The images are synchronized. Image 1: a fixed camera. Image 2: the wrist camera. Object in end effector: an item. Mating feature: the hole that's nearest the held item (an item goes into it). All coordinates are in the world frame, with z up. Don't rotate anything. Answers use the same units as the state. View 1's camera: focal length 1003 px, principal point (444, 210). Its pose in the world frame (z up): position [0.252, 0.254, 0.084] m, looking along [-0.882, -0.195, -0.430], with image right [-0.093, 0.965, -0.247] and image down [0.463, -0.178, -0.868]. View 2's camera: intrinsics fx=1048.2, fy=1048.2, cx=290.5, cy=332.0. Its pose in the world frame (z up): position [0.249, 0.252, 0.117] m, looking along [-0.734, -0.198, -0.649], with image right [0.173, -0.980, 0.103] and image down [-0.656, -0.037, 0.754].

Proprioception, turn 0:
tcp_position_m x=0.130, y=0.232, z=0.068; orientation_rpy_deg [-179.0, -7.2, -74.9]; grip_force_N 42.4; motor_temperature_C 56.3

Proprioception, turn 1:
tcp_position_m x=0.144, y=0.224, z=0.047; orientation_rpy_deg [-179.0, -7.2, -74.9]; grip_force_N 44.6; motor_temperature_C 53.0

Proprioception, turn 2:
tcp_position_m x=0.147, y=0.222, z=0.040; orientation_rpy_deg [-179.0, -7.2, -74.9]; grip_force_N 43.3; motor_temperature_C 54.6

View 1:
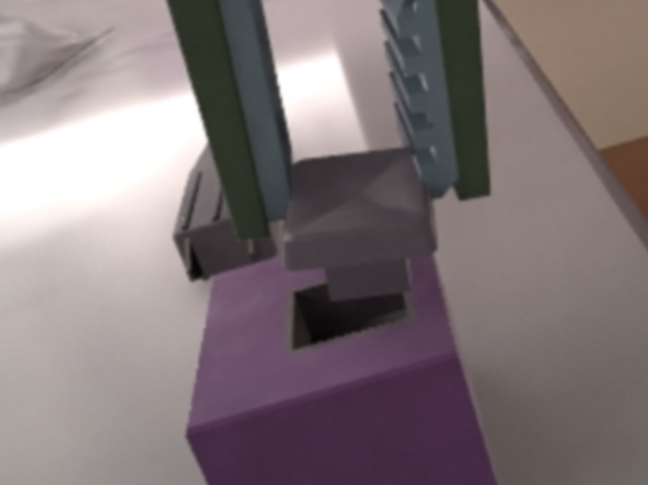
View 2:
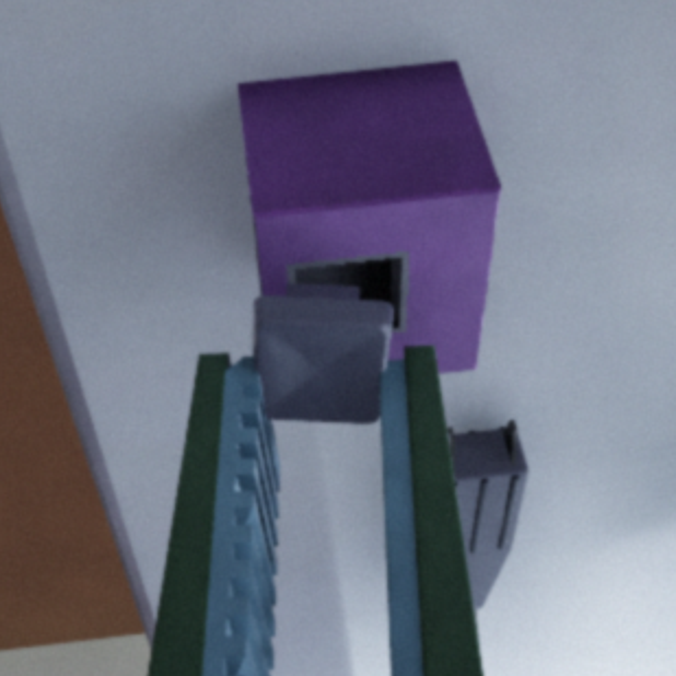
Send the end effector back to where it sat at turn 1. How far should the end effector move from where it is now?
x=-0.003, y=0.002, z=0.007
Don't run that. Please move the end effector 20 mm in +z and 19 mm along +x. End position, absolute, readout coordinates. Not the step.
x=0.166, y=0.222, z=0.060
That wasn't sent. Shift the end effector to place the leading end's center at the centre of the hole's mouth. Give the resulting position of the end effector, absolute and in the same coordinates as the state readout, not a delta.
x=0.144, y=0.217, z=0.034
